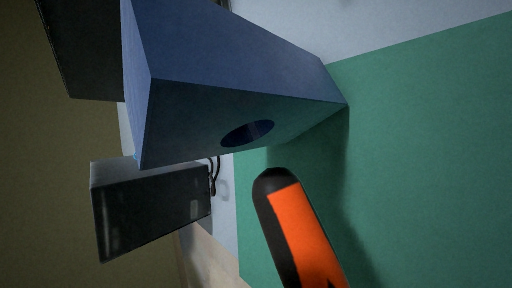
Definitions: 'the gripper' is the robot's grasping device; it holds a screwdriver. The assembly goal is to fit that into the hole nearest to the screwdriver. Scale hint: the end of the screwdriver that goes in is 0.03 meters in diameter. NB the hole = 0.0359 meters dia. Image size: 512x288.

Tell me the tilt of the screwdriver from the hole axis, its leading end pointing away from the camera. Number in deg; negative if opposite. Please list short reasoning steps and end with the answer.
If it were straight, the screwdriver would be seen about 85° from end-on
It's seen about 82° from end-on
Its rear end leans 85 - 82 = 3° nearer to the camera, so its leading end points further from the camera
Answer: +3
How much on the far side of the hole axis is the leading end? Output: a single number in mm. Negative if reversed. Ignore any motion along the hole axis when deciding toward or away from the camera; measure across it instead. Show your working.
Leading end at x=266, y=168, hole at x=248, y=134
Gap along the axis ≈ 23.5 mm
Pushed straight in, it lands at x=252, y=133
Its miss has a component of 0.2 px further from the camera
Scale that way ≈ 0.5 px/mm
Offset = 0.2 / 0.5 = 0.4 mm
Answer: +0.4
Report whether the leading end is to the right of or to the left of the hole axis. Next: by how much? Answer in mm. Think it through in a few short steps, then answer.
Leading end at x=266, y=168, hole at x=248, y=134
Gap along the axis ≈ 23.5 mm
Pushed straight in, it lands at x=252, y=133
Its miss has a component of 4.5 px to the right
Scale that way ≈ 1.59 px/mm
Offset = 4.5 / 1.59 = 2.8 mm
Answer: 2.8 mm right
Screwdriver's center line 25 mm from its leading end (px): x=285, y=210
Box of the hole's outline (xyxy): [220, 119, 274, 147]
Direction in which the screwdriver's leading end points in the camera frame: [-0.37, -0.88, 0.30]
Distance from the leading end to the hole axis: 2.8 mm
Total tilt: 3°
